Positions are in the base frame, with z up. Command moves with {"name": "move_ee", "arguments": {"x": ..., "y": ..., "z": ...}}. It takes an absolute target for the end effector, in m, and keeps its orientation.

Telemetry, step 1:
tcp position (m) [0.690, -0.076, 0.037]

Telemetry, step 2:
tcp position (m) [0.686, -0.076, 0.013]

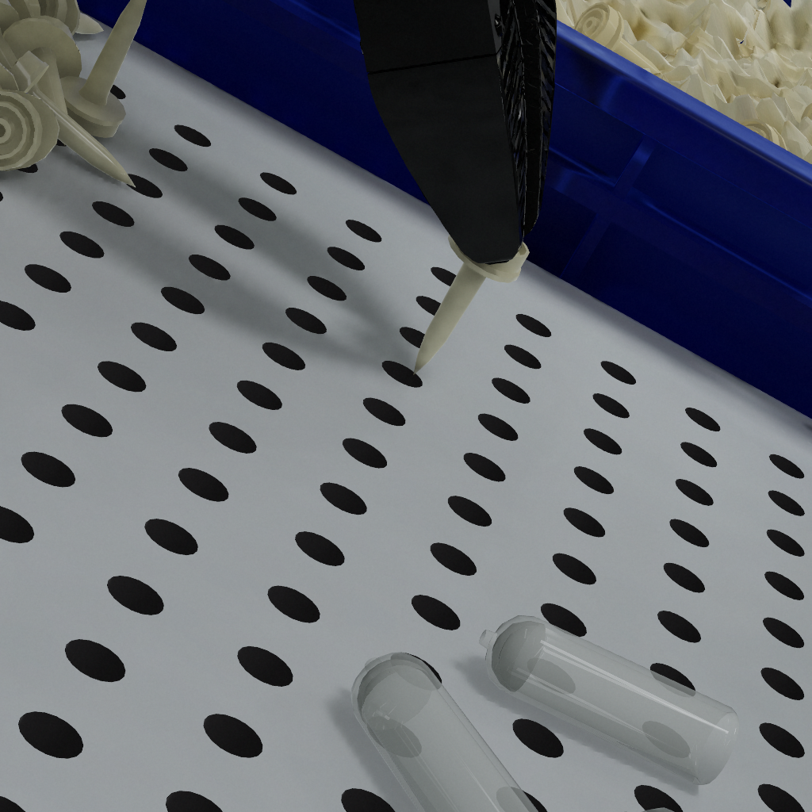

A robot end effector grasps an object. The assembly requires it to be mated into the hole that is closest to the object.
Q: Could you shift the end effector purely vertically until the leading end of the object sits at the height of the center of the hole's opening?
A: {"name": "move_ee", "arguments": {"x": 0.686, "y": -0.076, "z": 0.013}}

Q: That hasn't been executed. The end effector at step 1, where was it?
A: [0.690, -0.076, 0.037]

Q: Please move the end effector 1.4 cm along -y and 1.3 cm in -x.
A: {"name": "move_ee", "arguments": {"x": 0.673, "y": -0.090, "z": 0.013}}
